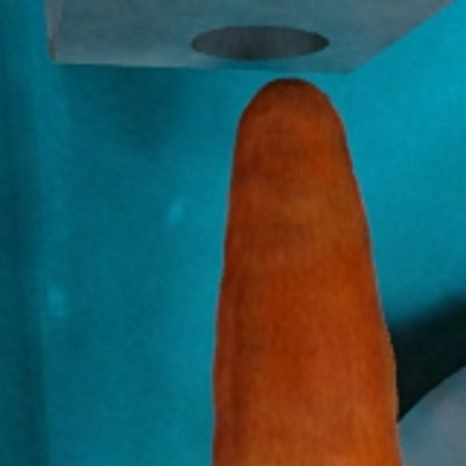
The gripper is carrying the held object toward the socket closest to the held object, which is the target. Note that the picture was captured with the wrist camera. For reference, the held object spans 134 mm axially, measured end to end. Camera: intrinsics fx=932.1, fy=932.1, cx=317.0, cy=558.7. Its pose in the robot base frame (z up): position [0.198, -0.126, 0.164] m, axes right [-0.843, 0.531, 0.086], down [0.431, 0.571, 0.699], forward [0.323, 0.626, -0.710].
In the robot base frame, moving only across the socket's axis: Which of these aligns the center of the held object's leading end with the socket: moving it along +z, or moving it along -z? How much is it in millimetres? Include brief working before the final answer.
Move right ≈ -2.7 mm, along [-0.85, 0.52, 0.04]
Move to the far side ≈ 4.8 mm, along [0.22, 0.43, -0.88]
z: -2.7 × 0.04 + 4.8 × -0.88 = -4.3 mm
Answer: 4.3 mm -z
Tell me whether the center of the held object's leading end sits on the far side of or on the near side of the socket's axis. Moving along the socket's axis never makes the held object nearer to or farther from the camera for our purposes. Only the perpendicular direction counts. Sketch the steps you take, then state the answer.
Leading end at (289, 74), socket at (260, 43)
Gap along the axis ≈ 3.8 mm
Pushed straight in, it lands at (287, 29)
Its miss has a component of 13.4 px to the near side
Scale that way ≈ 2.79 px/mm
Offset = 13.4 / 2.79 = 4.8 mm
Answer: near side
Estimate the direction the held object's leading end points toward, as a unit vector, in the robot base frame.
[-0.48, -0.73, -0.49]
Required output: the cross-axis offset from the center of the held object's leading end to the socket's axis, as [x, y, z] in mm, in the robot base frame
[3.3, 0.7, -4.3]
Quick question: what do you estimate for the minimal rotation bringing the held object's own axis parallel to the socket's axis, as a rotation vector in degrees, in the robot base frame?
[0, 0, 0]
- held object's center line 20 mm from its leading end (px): (296, 295)
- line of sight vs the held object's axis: 78 deg
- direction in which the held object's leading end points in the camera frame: [-0.03, -0.96, -0.27]
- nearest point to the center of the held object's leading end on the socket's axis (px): (262, 86)
